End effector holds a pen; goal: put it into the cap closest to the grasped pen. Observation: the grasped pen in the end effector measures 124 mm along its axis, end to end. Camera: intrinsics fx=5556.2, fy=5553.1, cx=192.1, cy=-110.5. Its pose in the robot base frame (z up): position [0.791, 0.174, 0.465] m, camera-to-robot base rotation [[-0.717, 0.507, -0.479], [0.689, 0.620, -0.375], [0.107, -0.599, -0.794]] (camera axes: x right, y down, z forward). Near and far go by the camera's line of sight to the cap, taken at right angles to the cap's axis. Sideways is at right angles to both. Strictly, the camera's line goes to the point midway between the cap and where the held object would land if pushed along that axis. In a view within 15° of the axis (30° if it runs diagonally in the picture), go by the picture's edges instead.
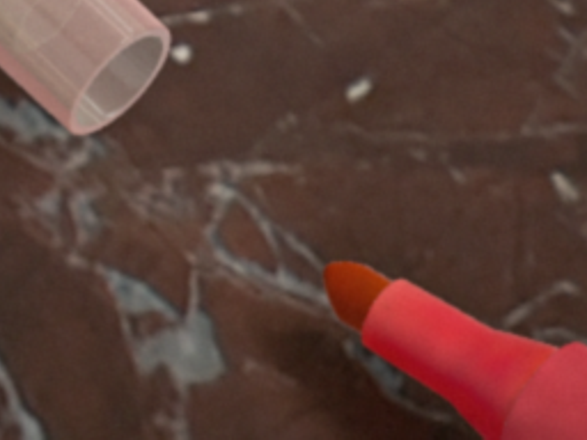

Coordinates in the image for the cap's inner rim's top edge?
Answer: [158, 40]
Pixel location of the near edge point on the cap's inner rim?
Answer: [104, 67]
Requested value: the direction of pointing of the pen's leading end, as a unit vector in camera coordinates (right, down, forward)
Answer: [-0.78, -0.45, 0.44]
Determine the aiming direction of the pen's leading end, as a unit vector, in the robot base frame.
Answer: [0.12, -0.98, -0.16]
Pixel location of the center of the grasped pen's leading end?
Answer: [327, 277]
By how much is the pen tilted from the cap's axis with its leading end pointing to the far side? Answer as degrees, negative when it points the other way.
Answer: +5
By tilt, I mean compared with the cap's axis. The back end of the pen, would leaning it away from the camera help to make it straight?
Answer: Yes
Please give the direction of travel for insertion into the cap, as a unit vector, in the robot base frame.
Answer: [0.00, -1.00, 0.00]
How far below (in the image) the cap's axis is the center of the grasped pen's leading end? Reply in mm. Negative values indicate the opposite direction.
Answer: +0.3
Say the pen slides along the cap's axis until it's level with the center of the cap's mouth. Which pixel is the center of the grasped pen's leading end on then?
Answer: [118, 83]
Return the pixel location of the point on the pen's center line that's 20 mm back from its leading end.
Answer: [490, 376]
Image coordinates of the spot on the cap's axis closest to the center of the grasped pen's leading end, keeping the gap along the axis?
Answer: [329, 275]
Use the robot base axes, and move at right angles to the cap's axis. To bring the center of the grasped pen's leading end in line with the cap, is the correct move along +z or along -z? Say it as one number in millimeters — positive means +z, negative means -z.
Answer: +0.2
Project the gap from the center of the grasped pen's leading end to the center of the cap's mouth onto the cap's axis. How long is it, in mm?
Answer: 30.3 mm
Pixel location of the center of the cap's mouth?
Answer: [119, 81]
